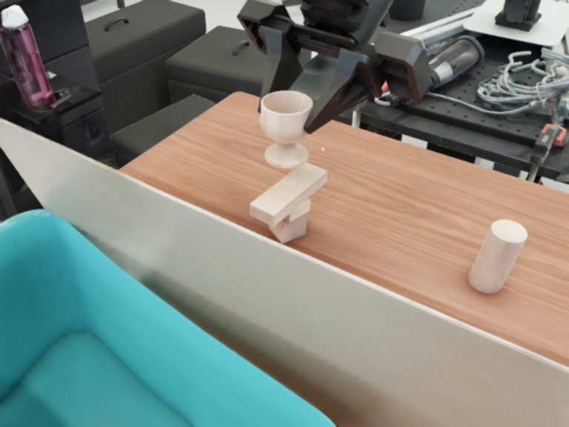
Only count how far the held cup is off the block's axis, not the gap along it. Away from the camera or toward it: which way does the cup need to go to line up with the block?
toward
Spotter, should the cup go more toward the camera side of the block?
Yes
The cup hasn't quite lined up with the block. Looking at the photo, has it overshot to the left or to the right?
It has overshot to the left.
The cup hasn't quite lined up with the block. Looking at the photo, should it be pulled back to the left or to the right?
It should be pulled back to the right.
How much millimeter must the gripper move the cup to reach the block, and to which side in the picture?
3.9 mm to the right
